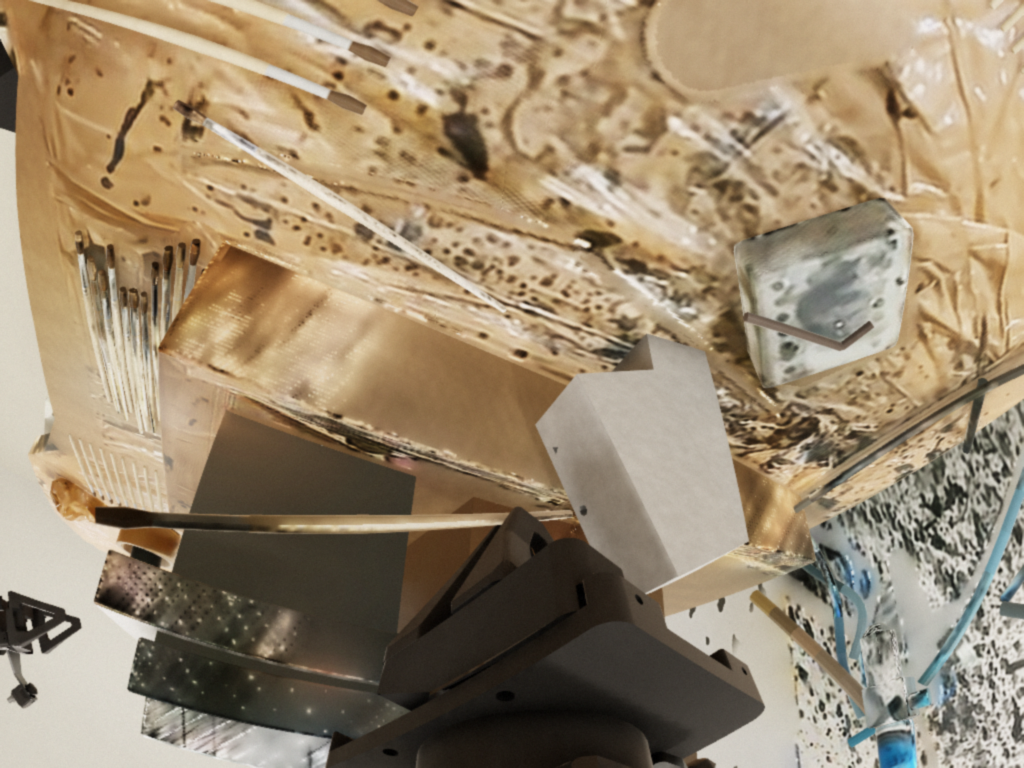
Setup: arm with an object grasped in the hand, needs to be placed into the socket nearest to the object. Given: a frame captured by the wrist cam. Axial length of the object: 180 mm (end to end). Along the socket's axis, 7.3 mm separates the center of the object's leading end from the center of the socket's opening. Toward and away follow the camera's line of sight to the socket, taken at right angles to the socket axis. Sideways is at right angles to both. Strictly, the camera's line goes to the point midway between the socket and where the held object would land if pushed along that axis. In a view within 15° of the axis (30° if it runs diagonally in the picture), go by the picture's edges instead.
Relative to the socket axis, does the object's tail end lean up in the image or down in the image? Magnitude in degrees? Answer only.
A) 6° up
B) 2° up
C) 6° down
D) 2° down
A
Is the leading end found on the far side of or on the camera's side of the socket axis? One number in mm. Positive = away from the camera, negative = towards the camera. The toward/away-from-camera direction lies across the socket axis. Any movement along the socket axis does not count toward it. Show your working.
Leading end at x=571, y=513, socket at x=583, y=510
Gap along the axis ≈ 7.3 mm
Pushed straight in, it lands at x=583, y=510
Its miss has a component of 0.6 px towards the camera
Scale that way ≈ 1.4 px/mm
Offset = 0.6 / 1.4 = 0.4 mm
=> -0.4
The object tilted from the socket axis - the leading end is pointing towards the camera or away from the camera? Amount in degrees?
14° away
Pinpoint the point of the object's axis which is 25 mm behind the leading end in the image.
x=532, y=516
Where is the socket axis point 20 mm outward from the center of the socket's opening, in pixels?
x=547, y=519
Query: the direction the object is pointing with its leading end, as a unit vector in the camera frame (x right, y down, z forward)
[0.71, 0.13, 0.69]
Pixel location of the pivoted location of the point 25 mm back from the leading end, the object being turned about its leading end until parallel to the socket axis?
x=523, y=525
